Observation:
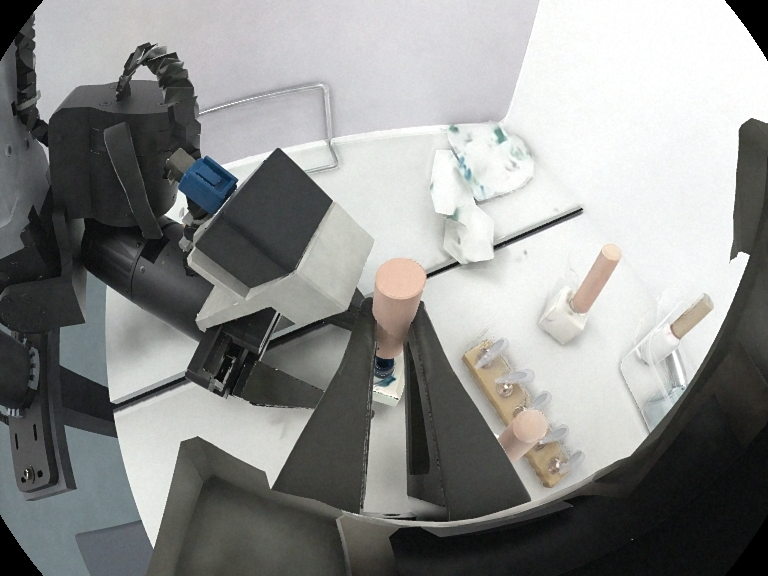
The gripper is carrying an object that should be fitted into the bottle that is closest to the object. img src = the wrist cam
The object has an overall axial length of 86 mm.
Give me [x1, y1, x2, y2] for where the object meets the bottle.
[320, 290, 420, 390]
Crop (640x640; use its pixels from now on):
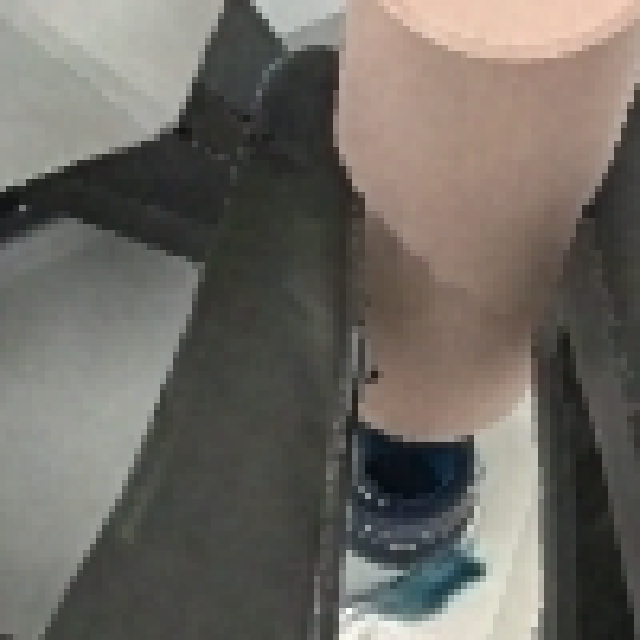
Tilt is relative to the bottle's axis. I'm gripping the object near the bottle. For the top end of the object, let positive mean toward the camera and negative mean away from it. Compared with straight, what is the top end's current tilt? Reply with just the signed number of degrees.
4.0
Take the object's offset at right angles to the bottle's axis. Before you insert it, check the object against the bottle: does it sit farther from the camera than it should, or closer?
Farther
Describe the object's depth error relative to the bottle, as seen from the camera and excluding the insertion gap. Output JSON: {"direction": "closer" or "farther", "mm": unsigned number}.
{"direction": "farther", "mm": 2.1}
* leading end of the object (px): (412, 420)
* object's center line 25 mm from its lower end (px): (431, 333)
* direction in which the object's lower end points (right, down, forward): [-0.05, 0.45, 0.89]
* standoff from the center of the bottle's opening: 2.0 mm
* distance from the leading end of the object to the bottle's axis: 2.1 mm
